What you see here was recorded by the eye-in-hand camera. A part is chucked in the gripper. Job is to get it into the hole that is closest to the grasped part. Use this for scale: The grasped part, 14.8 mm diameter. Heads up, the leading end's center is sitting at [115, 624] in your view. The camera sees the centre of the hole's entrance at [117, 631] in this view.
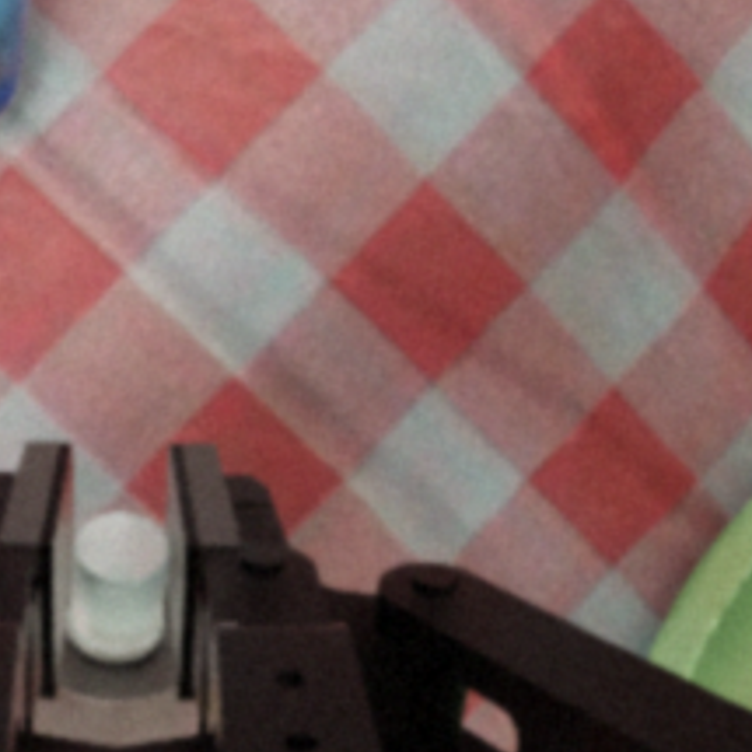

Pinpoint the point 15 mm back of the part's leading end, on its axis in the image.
[120, 562]
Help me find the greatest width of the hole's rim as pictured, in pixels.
103 px
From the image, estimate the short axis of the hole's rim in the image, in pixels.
73 px
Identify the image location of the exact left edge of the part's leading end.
[67, 621]
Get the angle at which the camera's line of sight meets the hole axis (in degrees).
44°
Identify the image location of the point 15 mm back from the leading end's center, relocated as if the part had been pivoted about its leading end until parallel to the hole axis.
[118, 553]
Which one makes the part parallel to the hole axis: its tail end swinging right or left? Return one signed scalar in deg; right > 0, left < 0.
-1
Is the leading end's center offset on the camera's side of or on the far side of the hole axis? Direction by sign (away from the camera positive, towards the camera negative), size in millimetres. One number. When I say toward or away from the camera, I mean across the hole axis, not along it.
0.6
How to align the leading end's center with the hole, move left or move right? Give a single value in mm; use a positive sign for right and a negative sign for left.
0.3
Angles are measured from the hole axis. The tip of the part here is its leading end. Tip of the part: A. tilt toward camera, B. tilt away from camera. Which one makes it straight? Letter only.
A
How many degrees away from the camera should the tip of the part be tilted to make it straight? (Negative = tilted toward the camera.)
-7°
